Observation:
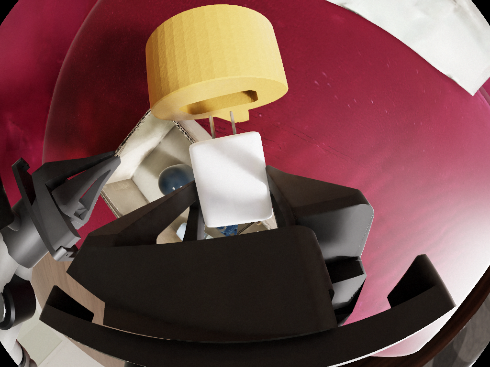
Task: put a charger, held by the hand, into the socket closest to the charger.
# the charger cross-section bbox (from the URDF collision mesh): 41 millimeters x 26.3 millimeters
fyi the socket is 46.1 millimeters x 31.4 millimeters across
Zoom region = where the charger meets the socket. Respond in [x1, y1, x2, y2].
[100, 50, 320, 270]
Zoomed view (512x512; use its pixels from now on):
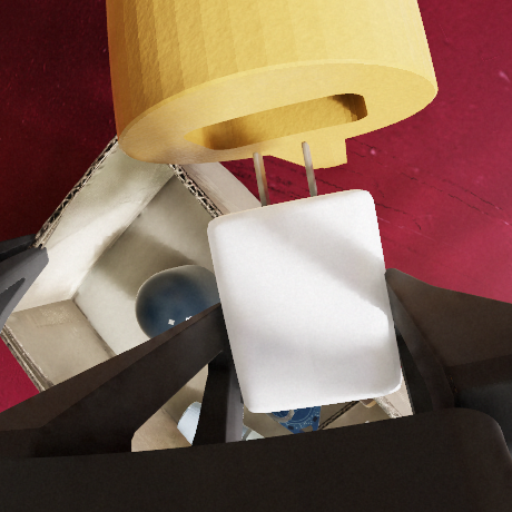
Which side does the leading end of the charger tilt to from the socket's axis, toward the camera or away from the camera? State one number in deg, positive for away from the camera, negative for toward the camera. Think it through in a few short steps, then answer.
If it were straight, the charger would be seen about 79° from end-on
It's seen about 78° from end-on
Its tail end leans 79 - 78 = 1° toward the camera, so its leading end points away from the camera
Final answer: 1
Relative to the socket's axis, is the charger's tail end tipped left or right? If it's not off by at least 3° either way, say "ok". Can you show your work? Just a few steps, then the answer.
Leading end at (280, 148)
50 mm back along its center line: (315, 338)
If it were straight, that would be at (316, 337)
The difference has a component of 0.4 px left
At about 3.83 px/mm, that's 0.4 / 3.83 = 0.1 mm
Its tail end leans asin(0.1 / 50) = 0° that way
Final answer: ok
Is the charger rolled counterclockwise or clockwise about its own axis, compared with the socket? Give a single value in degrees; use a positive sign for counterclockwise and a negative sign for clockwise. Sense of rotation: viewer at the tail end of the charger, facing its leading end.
-4
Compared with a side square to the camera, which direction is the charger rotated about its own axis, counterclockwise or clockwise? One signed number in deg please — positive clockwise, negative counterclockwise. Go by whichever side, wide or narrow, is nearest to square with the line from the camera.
-8
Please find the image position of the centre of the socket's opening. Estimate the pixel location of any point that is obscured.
(279, 124)
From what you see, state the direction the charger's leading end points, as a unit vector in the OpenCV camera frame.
[-0.17, -0.97, -0.16]
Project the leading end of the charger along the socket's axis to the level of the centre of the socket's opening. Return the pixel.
(276, 122)
